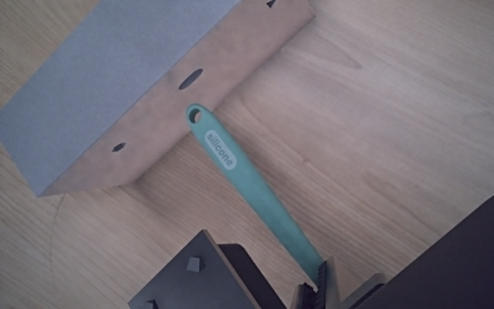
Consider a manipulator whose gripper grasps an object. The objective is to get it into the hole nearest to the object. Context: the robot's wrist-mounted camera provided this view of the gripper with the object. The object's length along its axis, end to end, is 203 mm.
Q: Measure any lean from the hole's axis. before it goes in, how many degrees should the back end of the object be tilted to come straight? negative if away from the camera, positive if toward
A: -15.5°
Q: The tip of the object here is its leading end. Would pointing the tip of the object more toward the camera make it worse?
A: No
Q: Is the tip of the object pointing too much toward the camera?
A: No
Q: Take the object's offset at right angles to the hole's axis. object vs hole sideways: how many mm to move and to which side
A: 9 mm, right
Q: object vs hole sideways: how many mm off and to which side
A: 9 mm, left
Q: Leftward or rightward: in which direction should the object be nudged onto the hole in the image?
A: Rightward
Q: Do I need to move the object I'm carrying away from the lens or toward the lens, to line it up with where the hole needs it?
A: I need to move it toward the lens.
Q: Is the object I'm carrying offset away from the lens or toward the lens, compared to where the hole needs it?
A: It's offset away from the lens.
